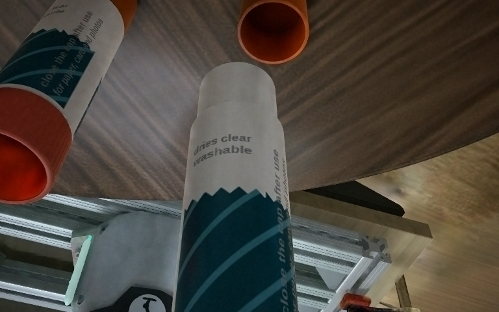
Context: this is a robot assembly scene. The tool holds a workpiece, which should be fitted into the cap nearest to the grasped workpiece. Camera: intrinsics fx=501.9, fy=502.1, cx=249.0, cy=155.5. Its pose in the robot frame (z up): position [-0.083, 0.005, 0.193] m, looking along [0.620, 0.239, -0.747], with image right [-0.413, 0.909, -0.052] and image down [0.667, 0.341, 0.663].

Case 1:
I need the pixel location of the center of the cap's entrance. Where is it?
(272, 33)

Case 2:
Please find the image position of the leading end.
(237, 85)

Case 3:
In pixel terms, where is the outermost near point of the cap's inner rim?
(275, 2)

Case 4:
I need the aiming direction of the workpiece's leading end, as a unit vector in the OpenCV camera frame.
[-0.01, -0.72, 0.69]

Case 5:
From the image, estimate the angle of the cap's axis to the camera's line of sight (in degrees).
28

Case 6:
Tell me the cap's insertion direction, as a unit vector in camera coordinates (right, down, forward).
[0.05, -0.66, 0.75]

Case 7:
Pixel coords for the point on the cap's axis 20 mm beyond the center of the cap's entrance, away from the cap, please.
(271, 61)

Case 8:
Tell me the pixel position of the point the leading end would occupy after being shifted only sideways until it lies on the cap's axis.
(270, 87)

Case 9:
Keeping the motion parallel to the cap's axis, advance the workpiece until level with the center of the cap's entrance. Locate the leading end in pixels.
(244, 31)

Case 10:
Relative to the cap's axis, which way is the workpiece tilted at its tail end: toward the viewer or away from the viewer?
Away

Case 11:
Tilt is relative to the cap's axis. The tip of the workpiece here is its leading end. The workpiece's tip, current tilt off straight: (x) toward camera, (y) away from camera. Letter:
x

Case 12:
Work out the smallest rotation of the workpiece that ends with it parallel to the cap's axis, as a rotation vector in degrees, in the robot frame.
[5, -3, 0]

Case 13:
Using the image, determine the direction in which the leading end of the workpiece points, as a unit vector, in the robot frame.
[-0.05, -0.09, -0.99]

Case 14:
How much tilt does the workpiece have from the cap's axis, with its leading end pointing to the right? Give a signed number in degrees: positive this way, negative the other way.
-4

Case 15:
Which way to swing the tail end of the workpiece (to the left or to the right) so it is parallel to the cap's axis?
Left

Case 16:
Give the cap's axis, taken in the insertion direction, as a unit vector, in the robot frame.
[0.00, 0.00, -1.00]

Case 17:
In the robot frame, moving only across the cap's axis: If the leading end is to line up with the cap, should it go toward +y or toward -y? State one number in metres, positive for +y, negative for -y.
0.0097

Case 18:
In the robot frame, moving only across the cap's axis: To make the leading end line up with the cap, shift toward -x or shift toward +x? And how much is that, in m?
0.0038 m -x

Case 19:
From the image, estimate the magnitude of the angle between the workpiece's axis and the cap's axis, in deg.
6
